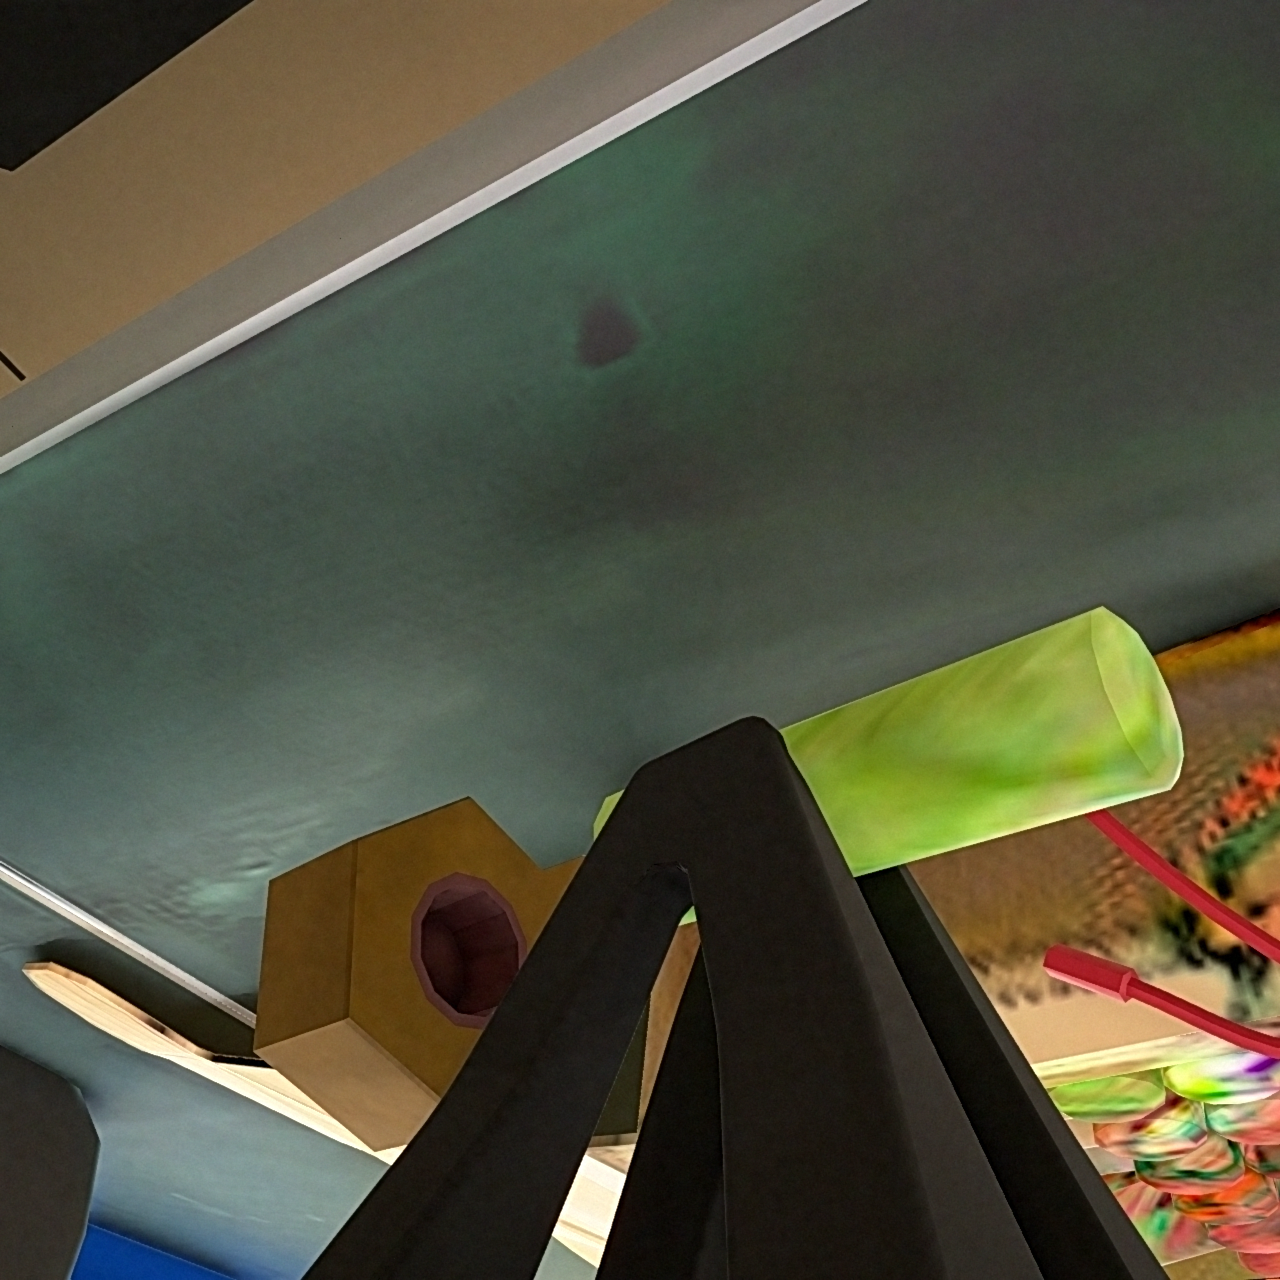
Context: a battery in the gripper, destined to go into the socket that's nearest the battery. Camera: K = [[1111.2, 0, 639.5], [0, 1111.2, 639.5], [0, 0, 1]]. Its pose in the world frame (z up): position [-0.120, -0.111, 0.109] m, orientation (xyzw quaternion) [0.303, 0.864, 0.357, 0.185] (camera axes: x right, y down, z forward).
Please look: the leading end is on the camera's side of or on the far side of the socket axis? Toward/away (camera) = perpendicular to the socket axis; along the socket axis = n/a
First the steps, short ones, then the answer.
Leading end at (635, 860), socket at (471, 949)
Gap along the axis ≈ 32.1 mm
Pushed straight in, it lands at (423, 941)
Its miss has a component of 43.9 px towards the camera
Scale that way ≈ 6.59 px/mm
Offset = 43.9 / 6.59 = 6.7 mm
Final answer: camera's side
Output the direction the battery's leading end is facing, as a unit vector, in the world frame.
[1.00, 0.00, -0.05]
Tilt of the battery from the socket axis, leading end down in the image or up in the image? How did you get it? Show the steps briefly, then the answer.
Leading end at (635, 860)
50 mm back along its center line: (1149, 690)
If it were straight, that would be at (1144, 666)
The difference has a component of 24.9 px down in the image
At about 14.11 px/mm, that's 24.9 / 14.11 = 1.8 mm
Its tail end leans asin(1.8 / 50) = 2° that way, so its leading end points up in the image
Final answer: up
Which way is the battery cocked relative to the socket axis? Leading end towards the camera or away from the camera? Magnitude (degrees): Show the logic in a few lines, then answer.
If it were straight, the battery would be seen about 53° from end-on
It's seen about 51° from end-on
Its tail end leans 53 - 51 = 2° towards the camera, so its leading end points away from the camera
Final answer: away, 2°
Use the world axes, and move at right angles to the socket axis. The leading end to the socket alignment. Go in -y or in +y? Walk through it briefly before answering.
Move down in the image ≈ 2.7 mm, along [0.00, 0.64, 0.77]
Move away from the camera ≈ 6.7 mm, along [0.00, 0.77, -0.64]
y: 2.7 × 0.64 + 6.7 × 0.77 = 6.9 mm
Final answer: +y
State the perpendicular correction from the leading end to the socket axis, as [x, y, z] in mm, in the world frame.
[0.0, 6.8, -2.2]
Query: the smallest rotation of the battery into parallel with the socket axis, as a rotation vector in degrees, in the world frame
[0, -3, 0]
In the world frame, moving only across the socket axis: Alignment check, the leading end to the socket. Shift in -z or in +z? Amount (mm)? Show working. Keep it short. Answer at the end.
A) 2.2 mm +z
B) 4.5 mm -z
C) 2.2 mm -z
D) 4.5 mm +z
Move down in the image ≈ 2.7 mm, along [0.00, 0.64, 0.77]
Move away from the camera ≈ 6.7 mm, along [0.00, 0.77, -0.64]
z: 2.7 × 0.77 + 6.7 × -0.64 = -2.2 mm
Final answer: C
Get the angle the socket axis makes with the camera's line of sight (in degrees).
44°
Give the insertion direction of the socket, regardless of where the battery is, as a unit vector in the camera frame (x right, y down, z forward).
[-0.75, 0.39, 0.54]
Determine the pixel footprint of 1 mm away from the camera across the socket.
6.3
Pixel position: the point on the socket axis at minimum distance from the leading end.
(681, 873)
